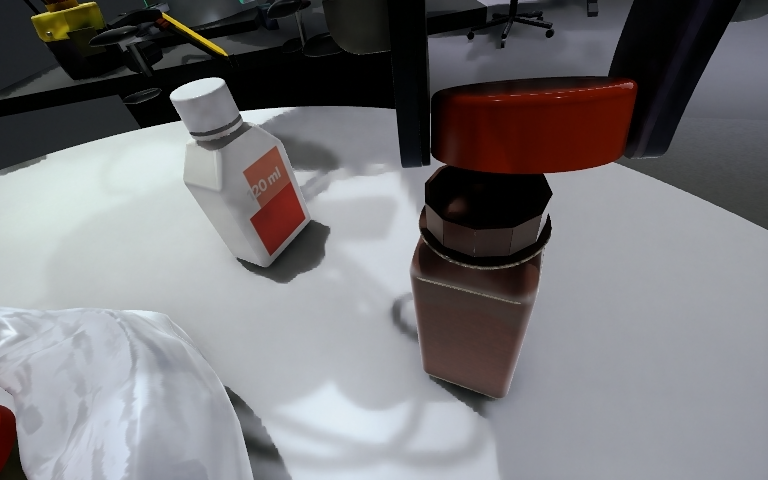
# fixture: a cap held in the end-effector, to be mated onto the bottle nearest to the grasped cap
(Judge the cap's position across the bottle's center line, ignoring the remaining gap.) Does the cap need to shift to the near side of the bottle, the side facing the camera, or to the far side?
far

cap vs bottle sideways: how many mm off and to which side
7.8 mm, right

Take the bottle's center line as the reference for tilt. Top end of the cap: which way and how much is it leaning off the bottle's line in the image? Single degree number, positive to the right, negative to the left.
-3°

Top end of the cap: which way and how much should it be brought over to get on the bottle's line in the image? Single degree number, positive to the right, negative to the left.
3°

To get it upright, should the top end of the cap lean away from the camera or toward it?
toward

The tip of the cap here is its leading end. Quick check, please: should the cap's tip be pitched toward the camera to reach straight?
No
